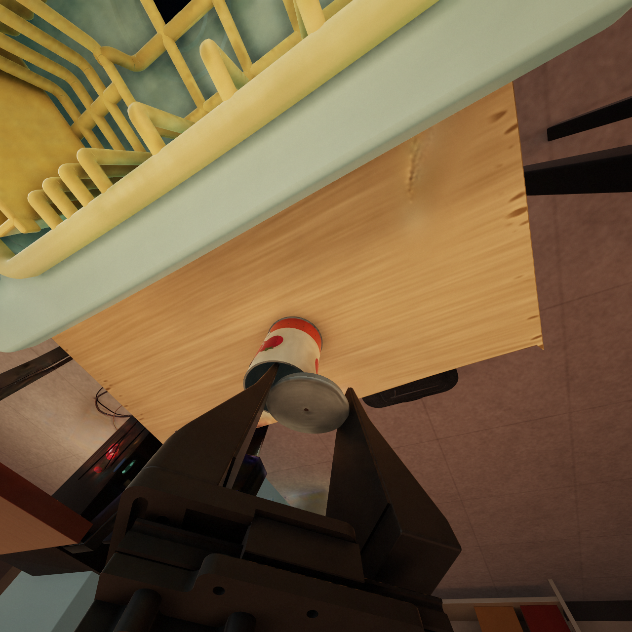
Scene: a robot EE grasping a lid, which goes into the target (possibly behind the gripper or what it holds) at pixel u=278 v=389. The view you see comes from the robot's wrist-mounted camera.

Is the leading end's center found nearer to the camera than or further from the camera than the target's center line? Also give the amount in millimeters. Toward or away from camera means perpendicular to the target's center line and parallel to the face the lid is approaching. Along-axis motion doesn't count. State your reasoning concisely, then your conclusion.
Leading end at (308, 398), target at (278, 389)
Gap along the axis ≈ 7.7 mm
Pushed straight in, it lands at (310, 388)
Its miss has a component of 8.9 px nearer to the camera
Scale that way ≈ 1.24 px/mm
Offset = 8.9 / 1.24 = 7.2 mm
=> 7.2 mm nearer

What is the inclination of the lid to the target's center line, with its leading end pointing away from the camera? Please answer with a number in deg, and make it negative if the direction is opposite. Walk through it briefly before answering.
If it were straight, the lid would be seen about 46° from end-on
It's seen about 52° from end-on
Its back end leans 52 - 46 = 6° further from the camera, so its leading end points nearer to the camera
=> -6

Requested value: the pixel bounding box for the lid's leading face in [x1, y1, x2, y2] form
[273, 371, 344, 420]

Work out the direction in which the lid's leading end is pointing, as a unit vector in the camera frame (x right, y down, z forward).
[0.12, -0.52, 0.84]

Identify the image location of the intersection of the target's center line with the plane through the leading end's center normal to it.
(275, 399)
